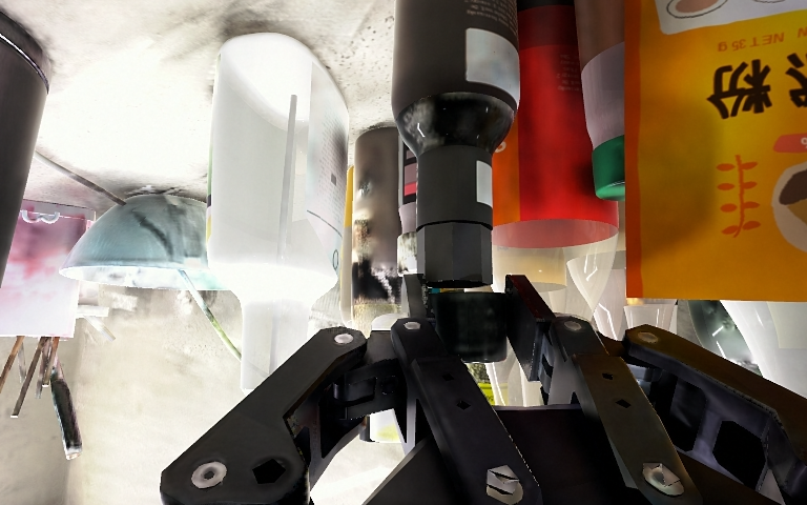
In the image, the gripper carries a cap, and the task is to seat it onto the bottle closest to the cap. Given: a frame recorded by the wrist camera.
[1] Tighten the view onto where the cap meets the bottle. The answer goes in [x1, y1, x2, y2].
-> [380, 240, 550, 410]
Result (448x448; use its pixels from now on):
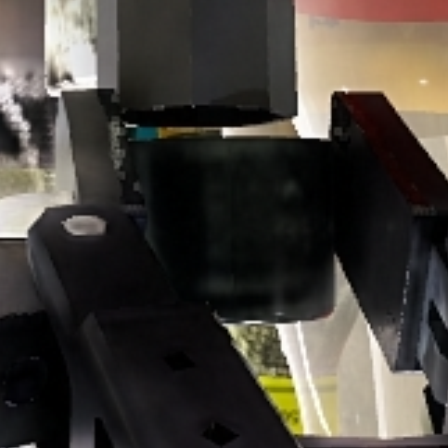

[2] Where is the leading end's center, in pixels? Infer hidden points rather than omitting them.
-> (213, 141)

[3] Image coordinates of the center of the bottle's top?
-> (195, 118)

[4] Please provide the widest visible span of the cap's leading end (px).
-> 235

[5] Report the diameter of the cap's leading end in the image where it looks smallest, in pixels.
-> 9

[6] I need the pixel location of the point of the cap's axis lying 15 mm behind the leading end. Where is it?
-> (216, 247)

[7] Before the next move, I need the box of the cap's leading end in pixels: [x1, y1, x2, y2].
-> [96, 136, 331, 145]

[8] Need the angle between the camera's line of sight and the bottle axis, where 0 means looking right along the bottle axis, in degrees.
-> 82.9

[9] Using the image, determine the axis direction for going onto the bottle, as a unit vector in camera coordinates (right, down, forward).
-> [0.01, -0.98, 0.19]

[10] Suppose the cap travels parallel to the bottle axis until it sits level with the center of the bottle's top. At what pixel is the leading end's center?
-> (212, 117)

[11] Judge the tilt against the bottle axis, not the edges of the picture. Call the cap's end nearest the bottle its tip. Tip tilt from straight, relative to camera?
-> 3.8° toward the camera.

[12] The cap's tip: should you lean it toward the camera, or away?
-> away

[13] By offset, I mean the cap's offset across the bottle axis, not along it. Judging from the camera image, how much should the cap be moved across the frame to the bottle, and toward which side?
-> 2 mm toward the left

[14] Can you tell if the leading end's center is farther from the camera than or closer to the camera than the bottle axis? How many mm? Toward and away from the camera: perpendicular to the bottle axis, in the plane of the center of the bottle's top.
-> Unclear from this view: somewhere between 5 mm closer and 9 mm farther. I'd look again from closer, or from another side.
